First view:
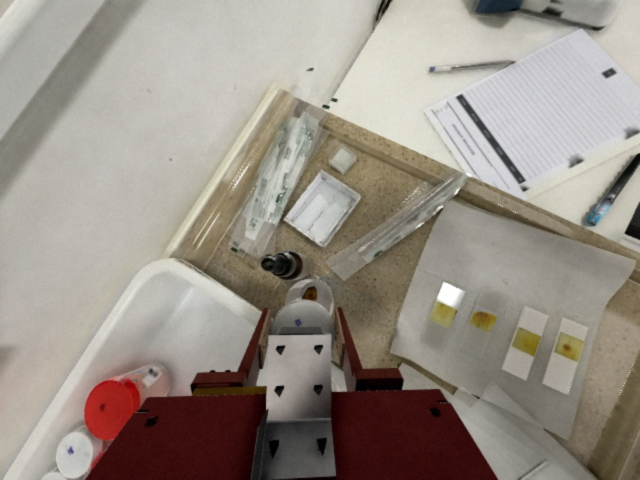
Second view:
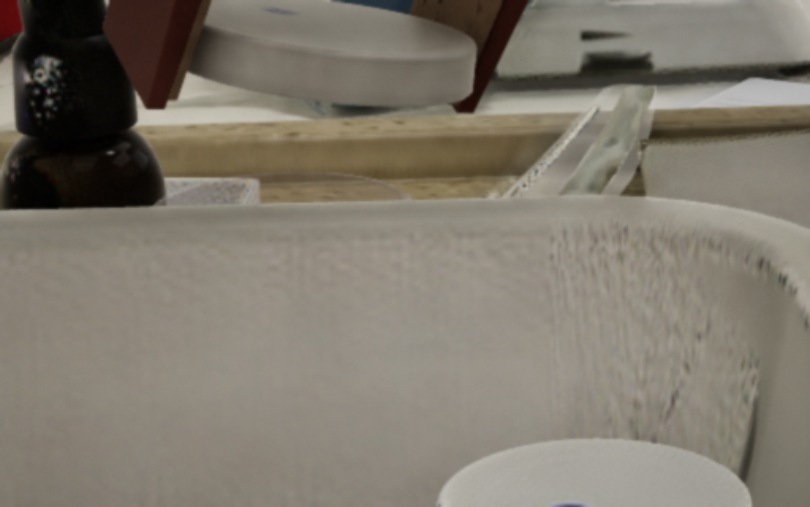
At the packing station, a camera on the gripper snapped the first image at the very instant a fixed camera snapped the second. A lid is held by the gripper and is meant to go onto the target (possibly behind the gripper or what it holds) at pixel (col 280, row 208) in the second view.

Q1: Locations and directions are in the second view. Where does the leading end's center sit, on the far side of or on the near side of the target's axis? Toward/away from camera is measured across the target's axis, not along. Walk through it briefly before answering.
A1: The second view: leading end at (319, 72), target at (280, 208)
The first view: leading end at (303, 331), target at (309, 304)
Let g be the gap along the axis, d the offset away from the second view's camera, and s the offset to the right in the second view
s ≈ 8.3 mm
In the second view it looks 23.6 mm out along the axis: 0.96 g + 0.29 d = 23.6
In the first view it looks 19.1 mm out along the axis: 0.22 g - 0.92 d - 0.32 s = 19.1
Solving: g = 29.6 mm, d = -16.6 mm
Final answer: Near side
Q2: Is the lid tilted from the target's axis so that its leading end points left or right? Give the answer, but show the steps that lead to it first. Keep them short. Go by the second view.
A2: Leading end at (319, 72)
10 mm back along its center line: (326, 16)
If it were straight, that would be at (317, 17)
The difference has a component of 9.2 px right
At about 5.71 px/mm, that's 9.2 / 5.71 = 1.6 mm
Its tail end leans asin(1.6 / 10) = 9° that way, so its leading end points left
Final answer: Left
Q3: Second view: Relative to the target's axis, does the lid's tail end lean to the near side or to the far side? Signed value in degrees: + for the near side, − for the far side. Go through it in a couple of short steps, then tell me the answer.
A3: Leading end at (319, 72)
10 mm back along its center line: (326, 16)
If it were straight, that would be at (317, 17)
The difference has a component of 0.8 px to the far side
At about 1.29 px/mm, that's 0.8 / 1.29 = 0.6 mm
Its tail end leans asin(0.6 / 10) = 3° that way, so its leading end points to the near side
Final answer: -3
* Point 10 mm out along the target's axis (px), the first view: (307, 305)
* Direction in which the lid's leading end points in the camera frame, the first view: [-0.06, 0.12, 0.99]
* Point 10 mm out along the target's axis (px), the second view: (277, 156)
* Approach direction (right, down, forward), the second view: [0.03, 0.95, 0.31]
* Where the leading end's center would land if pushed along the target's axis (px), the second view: (327, 233)
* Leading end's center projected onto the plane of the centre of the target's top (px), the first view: (308, 323)
